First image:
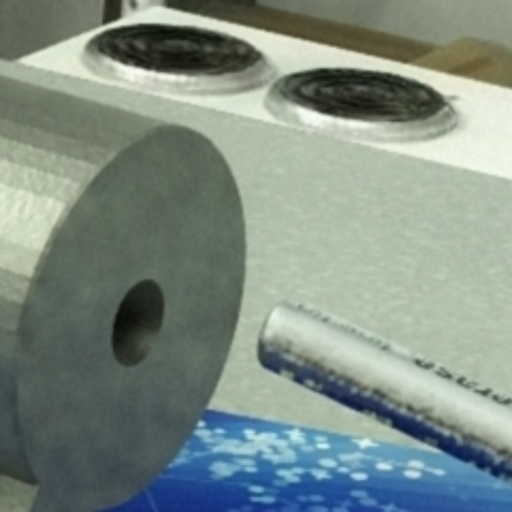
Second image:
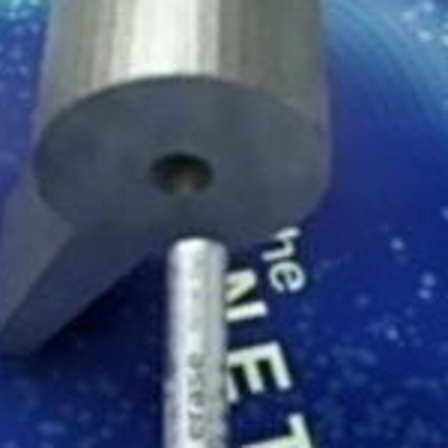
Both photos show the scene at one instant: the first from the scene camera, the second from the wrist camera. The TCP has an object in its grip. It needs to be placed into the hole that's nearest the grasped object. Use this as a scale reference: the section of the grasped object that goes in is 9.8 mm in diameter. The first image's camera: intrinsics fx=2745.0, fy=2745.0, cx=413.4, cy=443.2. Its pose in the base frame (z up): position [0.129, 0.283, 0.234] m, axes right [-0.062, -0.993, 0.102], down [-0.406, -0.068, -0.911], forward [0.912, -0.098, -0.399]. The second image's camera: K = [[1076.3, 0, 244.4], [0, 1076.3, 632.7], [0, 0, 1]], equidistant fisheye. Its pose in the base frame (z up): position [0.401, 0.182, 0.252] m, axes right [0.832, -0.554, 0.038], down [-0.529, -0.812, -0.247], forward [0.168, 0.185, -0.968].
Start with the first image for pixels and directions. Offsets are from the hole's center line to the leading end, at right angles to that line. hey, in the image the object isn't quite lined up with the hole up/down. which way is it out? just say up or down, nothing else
up

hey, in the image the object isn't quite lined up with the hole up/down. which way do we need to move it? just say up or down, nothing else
down

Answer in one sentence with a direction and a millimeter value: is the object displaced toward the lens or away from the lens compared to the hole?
It is displaced 1.5 mm away from the lens.

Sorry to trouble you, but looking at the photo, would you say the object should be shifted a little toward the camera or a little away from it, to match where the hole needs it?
toward

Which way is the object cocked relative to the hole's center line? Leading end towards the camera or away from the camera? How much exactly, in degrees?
towards, 4 deg

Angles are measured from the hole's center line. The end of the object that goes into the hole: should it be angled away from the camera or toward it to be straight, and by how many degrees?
Away from the camera, 4°

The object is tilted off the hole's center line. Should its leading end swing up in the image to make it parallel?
no
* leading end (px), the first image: (275, 330)
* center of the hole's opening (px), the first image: (138, 323)
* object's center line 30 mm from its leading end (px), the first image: (475, 423)
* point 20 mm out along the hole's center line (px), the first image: (267, 364)
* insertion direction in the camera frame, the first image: [-0.86, -0.28, 0.42]
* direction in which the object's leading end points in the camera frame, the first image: [-0.85, -0.40, 0.35]
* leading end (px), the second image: (197, 250)
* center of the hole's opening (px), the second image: (180, 174)
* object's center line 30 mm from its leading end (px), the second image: (196, 424)
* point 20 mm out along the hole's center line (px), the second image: (177, 267)
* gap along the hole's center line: 18.8 mm
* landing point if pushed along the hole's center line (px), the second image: (199, 163)
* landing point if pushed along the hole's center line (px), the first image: (153, 292)

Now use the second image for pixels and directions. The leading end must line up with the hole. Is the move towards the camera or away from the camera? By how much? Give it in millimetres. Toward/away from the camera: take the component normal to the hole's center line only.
away, 3.4 mm
